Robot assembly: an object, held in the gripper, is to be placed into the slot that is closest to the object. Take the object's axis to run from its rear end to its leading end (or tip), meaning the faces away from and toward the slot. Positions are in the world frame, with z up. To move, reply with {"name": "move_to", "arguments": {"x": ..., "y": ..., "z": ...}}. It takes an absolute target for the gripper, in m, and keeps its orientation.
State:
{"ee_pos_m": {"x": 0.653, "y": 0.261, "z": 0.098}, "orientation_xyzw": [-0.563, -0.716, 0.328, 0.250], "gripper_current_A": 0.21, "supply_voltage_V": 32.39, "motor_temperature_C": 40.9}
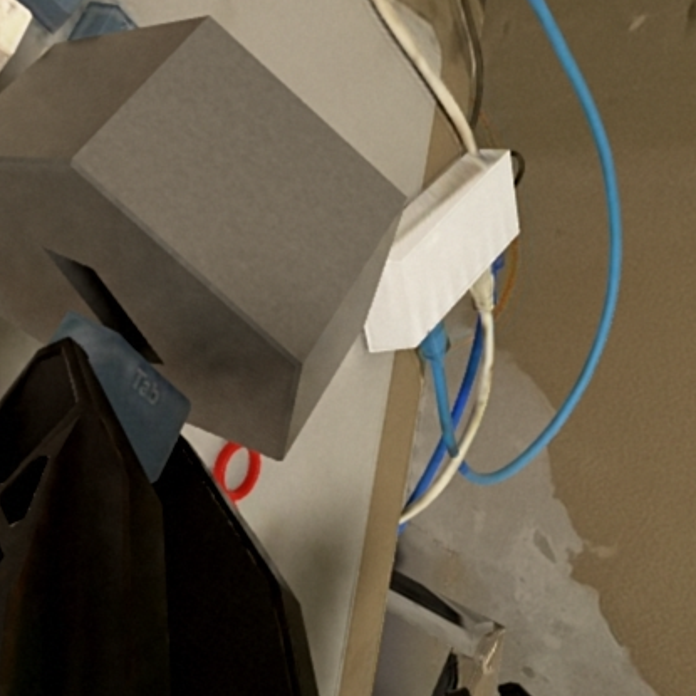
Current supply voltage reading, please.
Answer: 32.39 V
